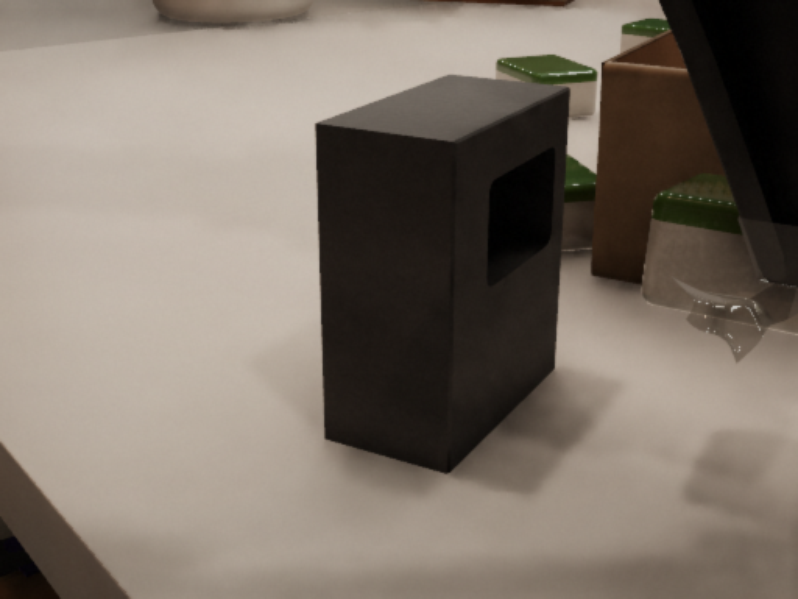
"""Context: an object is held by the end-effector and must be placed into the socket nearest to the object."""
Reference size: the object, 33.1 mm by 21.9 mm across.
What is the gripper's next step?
Turn the object 7° counterclockwise, as seen from its tail end. Move the object 1 mm toward the bottom of the picture and 2 mm to the far side. Then guide it straight in.
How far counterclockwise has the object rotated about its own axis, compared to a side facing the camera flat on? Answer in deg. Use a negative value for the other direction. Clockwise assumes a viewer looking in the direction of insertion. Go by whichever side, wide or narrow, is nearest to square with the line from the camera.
12
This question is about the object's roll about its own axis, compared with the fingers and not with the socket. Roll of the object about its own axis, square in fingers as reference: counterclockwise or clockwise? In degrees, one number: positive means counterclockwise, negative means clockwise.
-6
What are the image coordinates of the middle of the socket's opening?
(522, 214)
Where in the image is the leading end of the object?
(667, 233)
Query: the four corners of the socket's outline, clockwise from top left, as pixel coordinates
(489, 182), (556, 144), (550, 242), (486, 290)
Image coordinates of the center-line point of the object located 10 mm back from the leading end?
(717, 242)
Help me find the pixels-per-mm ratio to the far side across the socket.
1.8
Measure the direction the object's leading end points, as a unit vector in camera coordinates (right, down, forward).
[-0.88, -0.20, 0.44]
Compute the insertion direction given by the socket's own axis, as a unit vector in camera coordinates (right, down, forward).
[-0.87, -0.18, 0.46]
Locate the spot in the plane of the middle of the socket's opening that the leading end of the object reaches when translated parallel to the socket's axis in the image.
(520, 210)
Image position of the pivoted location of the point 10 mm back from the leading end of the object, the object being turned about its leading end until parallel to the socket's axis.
(717, 242)
